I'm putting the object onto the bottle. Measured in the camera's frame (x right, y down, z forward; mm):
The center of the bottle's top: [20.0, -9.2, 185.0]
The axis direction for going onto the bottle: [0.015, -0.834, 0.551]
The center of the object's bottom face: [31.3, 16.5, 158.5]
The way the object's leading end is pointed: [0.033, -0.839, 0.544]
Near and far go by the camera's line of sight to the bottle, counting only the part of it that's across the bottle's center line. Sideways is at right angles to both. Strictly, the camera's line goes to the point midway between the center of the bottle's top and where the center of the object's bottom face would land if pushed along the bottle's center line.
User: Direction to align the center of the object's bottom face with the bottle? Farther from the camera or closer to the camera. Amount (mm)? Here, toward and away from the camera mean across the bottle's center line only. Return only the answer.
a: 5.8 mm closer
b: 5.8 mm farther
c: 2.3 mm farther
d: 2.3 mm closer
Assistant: b
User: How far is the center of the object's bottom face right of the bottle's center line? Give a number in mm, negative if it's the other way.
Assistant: 13.0
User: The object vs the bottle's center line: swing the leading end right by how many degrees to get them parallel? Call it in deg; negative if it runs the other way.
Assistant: -1.1
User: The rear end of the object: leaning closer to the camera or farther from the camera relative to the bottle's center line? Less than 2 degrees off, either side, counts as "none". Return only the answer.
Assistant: none
